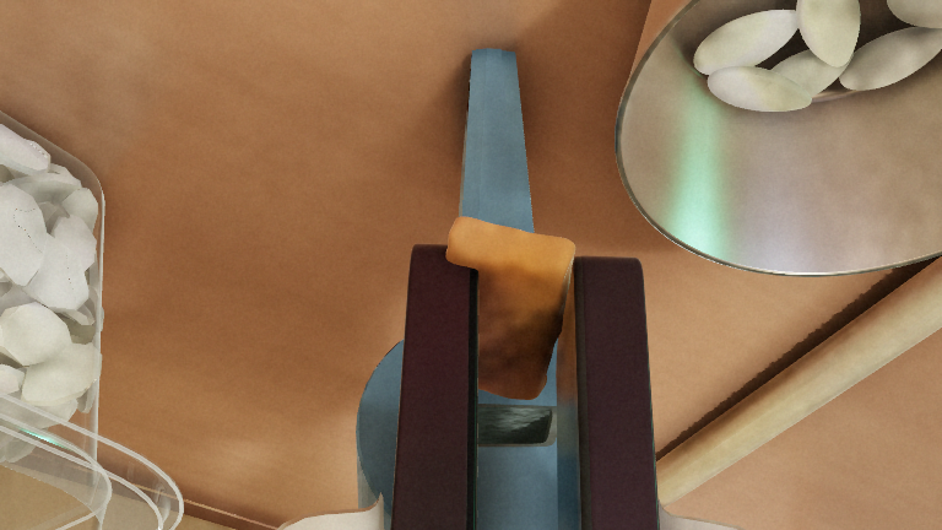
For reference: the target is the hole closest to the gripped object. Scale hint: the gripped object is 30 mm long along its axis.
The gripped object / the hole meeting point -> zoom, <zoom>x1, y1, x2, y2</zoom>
<zoom>250, 70, 710, 530</zoom>
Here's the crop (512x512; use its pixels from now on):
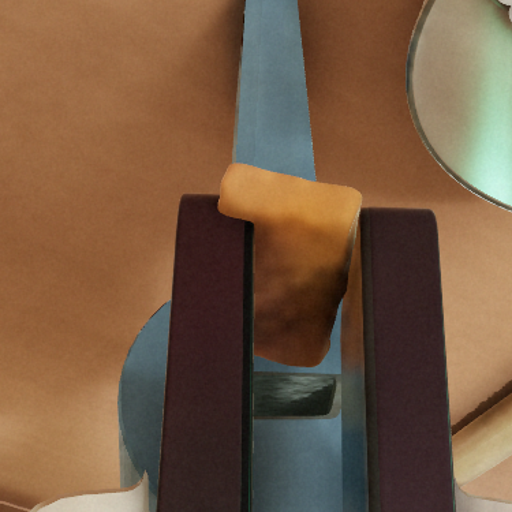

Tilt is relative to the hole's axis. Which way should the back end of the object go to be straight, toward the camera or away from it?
Away from the camera, by 4°.

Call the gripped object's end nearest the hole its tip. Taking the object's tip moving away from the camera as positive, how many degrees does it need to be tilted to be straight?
-4°

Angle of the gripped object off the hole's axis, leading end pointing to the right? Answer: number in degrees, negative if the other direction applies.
1

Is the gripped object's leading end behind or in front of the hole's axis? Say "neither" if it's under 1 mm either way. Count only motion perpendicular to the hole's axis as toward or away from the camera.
in front

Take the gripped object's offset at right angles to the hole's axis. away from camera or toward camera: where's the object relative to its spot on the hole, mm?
toward camera, 2 mm

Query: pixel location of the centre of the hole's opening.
(280, 396)

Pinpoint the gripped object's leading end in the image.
(272, 349)

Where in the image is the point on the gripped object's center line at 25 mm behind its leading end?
(287, 219)

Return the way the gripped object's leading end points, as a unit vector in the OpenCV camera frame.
[-0.04, 0.55, 0.83]

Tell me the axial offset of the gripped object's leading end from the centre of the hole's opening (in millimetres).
13 mm

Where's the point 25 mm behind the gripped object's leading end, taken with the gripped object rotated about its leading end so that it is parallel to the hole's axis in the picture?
(295, 203)

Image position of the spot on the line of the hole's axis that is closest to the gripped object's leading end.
(291, 333)

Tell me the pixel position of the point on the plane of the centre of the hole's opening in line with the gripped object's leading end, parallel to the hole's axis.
(262, 411)
